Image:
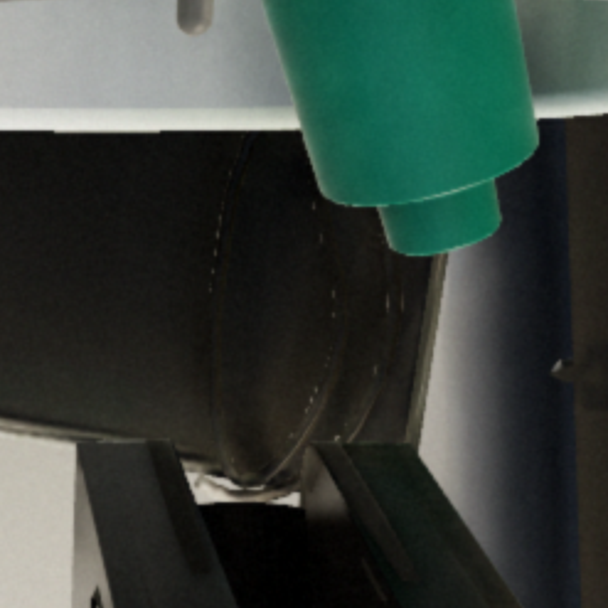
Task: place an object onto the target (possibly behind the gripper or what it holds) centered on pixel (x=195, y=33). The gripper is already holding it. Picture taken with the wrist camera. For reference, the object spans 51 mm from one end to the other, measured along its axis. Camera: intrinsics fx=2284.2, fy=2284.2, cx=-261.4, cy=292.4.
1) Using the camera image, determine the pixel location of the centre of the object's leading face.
(228, 520)
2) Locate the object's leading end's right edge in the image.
(315, 517)
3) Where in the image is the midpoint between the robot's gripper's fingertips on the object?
(233, 560)
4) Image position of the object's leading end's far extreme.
(229, 538)
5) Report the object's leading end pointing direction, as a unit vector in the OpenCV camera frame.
[0.01, -0.95, 0.31]
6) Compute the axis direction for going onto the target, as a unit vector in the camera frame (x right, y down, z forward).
[-0.02, -1.00, 0.01]
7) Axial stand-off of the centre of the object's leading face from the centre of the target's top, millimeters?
35 mm
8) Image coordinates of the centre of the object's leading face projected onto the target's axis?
(203, 525)
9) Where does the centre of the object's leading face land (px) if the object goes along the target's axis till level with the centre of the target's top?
(220, 39)
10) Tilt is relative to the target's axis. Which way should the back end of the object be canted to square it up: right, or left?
It should be canted left.
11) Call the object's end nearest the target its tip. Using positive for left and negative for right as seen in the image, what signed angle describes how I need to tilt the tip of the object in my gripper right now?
-2.1°
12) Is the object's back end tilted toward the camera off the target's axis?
yes
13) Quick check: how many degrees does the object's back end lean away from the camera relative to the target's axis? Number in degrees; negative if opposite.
-17.7
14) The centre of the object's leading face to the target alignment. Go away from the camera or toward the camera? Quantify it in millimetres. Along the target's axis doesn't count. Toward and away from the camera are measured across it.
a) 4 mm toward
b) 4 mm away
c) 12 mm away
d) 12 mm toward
a
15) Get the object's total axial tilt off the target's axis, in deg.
17.8°
